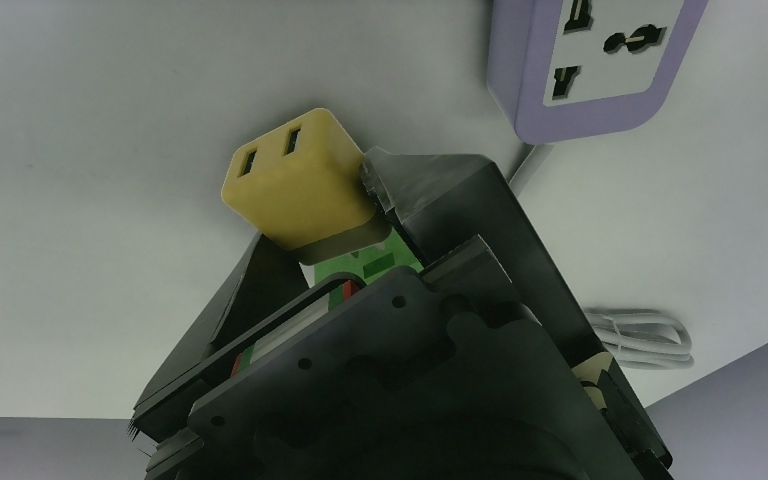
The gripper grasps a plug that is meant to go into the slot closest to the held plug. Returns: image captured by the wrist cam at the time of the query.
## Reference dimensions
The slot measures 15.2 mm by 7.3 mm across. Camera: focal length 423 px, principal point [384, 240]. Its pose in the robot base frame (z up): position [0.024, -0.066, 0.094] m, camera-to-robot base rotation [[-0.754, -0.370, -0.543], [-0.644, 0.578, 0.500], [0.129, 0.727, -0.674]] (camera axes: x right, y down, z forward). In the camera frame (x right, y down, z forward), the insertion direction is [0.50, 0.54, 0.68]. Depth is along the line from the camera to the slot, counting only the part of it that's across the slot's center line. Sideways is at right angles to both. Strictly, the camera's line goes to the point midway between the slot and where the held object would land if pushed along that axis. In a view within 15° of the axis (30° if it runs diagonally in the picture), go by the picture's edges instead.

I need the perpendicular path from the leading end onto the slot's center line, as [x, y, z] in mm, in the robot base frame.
[0.5, 1.3, 1.3]
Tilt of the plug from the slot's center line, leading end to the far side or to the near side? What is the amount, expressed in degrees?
1° to the far side
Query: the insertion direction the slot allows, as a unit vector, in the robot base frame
[-0.95, 0.33, 0.00]
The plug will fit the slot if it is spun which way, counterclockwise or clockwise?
counterclockwise
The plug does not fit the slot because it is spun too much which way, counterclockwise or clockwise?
clockwise
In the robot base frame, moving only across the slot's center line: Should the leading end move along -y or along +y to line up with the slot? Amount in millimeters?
1.3 mm +y
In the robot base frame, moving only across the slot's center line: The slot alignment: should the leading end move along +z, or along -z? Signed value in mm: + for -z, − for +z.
-1.3
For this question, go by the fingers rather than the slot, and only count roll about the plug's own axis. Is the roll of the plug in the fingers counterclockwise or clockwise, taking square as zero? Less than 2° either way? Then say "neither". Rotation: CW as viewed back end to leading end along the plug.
Clockwise
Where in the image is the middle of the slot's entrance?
[378, 265]
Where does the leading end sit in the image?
[370, 251]
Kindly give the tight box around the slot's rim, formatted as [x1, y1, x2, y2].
[362, 251, 395, 279]
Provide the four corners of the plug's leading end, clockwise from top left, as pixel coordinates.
[356, 250], [385, 241], [385, 251], [355, 261]
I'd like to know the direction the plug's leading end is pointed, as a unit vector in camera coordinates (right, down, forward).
[0.49, 0.53, 0.69]
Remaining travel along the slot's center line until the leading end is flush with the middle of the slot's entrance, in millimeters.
8.8 mm
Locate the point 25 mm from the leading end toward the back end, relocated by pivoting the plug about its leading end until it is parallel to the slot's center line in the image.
[335, 216]
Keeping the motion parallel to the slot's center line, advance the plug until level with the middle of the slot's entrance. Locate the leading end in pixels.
[380, 261]
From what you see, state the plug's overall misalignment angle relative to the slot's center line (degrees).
1
